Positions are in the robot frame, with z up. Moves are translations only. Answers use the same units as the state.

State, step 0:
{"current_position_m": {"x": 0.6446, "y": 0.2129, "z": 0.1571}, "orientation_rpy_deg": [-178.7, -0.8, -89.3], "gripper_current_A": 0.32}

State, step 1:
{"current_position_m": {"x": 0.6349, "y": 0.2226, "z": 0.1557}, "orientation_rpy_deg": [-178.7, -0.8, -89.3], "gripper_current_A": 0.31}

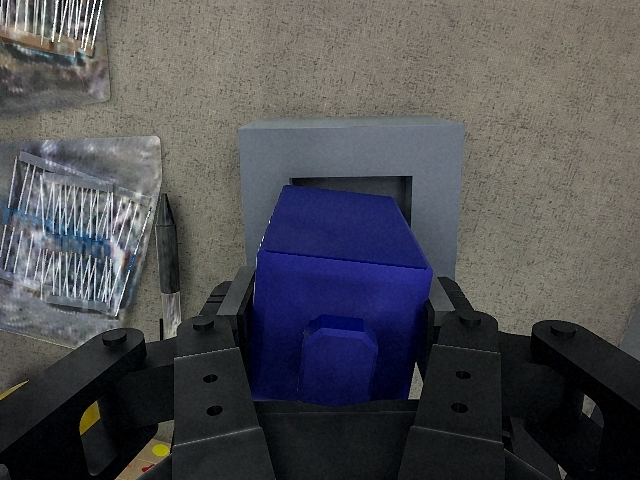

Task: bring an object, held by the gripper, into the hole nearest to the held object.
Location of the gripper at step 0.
{"x": 0.6446, "y": 0.2129, "z": 0.1571}
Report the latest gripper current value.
0.31 A
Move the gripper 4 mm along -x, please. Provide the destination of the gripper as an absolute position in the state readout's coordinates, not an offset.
{"x": 0.6309, "y": 0.2226, "z": 0.1557}
